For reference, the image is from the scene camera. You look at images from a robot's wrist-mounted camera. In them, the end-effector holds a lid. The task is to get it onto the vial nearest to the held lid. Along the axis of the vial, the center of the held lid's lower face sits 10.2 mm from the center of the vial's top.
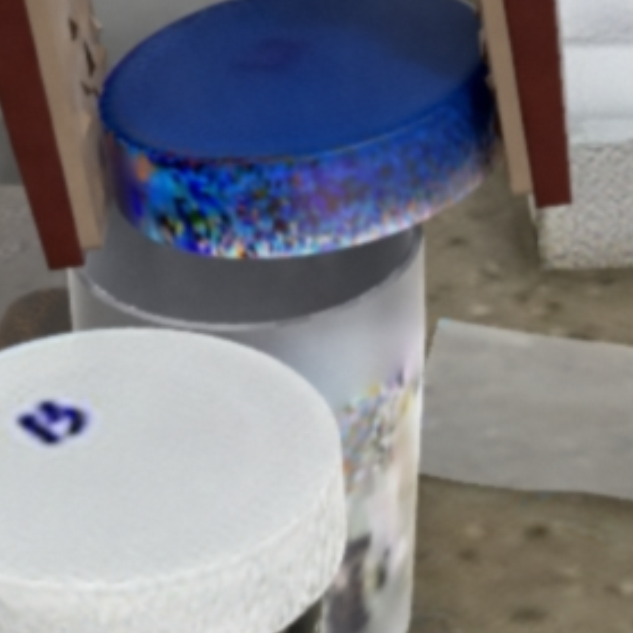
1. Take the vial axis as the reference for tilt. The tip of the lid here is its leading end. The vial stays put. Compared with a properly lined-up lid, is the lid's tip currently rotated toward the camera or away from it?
The tip is rotated 3° toward the camera.
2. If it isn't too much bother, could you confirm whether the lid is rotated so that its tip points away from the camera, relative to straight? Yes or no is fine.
No
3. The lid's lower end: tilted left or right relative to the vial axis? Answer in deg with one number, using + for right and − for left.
7
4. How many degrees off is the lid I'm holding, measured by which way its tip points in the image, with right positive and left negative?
7°
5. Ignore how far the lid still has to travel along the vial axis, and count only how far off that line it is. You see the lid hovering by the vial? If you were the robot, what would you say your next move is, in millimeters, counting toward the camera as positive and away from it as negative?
-3.4 mm
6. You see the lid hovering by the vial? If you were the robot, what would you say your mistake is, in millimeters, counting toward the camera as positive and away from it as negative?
+3.4 mm
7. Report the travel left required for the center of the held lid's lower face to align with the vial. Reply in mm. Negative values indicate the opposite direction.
7.3
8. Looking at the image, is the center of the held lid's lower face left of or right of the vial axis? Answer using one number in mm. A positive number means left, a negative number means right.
-7.3
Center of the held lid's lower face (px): x=312, y=158
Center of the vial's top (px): x=244, y=232
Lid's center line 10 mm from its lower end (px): x=295, y=70
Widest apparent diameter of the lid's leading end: 404 px
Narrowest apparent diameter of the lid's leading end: 182 px
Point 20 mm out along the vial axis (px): x=234, y=59
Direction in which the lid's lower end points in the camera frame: [0.16, 0.86, 0.47]
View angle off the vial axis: 59°
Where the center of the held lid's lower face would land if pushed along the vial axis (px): x=316, y=245
